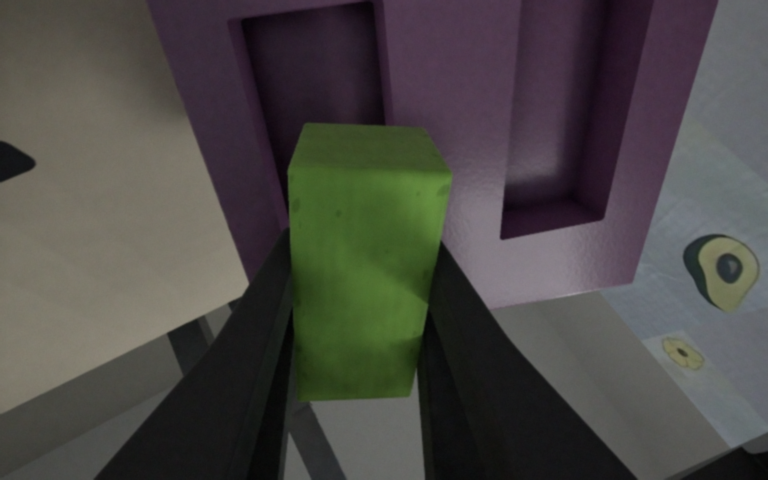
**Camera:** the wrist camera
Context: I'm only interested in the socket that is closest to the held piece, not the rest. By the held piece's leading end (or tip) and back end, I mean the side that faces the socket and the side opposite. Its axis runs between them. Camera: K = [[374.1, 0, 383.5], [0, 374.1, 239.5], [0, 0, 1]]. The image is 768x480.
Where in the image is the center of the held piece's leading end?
(357, 238)

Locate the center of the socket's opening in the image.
(330, 160)

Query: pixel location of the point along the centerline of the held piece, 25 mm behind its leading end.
(360, 301)

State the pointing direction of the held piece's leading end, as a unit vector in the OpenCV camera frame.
[-0.08, -0.53, 0.84]

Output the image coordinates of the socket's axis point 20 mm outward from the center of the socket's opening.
(333, 190)

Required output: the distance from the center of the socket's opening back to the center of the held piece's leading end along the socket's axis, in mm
7.3 mm

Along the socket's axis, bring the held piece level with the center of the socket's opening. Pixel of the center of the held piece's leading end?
(355, 225)

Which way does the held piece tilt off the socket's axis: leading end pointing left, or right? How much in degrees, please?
right, 4°

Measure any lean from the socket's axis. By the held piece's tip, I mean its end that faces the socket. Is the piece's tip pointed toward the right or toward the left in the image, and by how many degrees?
Toward the right, 4°

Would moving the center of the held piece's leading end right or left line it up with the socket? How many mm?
left, 3.8 mm

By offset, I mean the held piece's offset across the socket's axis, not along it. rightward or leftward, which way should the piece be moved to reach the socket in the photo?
leftward

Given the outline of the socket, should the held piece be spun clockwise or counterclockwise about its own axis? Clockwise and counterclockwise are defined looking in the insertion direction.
counterclockwise

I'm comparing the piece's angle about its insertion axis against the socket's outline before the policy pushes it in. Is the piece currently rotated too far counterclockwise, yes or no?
No.

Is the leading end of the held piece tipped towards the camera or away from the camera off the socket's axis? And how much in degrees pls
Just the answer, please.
towards, 1°

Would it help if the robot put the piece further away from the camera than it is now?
No

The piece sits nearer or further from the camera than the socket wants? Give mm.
Further, 19.7 mm.
